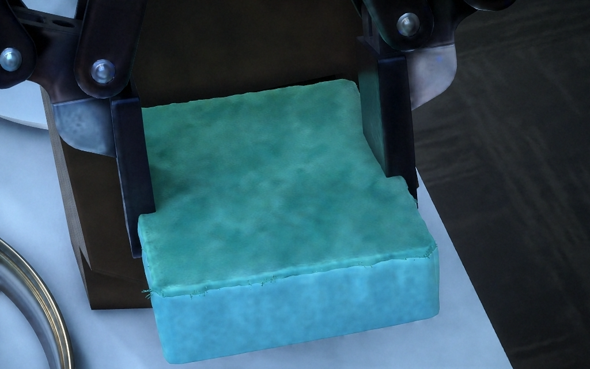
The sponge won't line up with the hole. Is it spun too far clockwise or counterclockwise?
It's spun 3° too far clockwise.

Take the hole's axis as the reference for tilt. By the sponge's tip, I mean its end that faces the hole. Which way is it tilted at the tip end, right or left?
right

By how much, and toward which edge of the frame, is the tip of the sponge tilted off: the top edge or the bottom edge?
21° toward the top edge

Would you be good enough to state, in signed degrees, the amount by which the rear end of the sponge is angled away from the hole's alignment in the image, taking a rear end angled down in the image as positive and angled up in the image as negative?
+21°

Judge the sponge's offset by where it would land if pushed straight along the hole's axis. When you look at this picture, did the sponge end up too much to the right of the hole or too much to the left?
left

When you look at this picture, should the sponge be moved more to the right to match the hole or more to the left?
right

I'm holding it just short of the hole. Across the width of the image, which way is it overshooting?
To the left.

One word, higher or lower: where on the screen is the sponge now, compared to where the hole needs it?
higher

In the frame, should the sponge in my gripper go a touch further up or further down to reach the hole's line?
down

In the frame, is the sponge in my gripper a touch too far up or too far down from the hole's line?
up
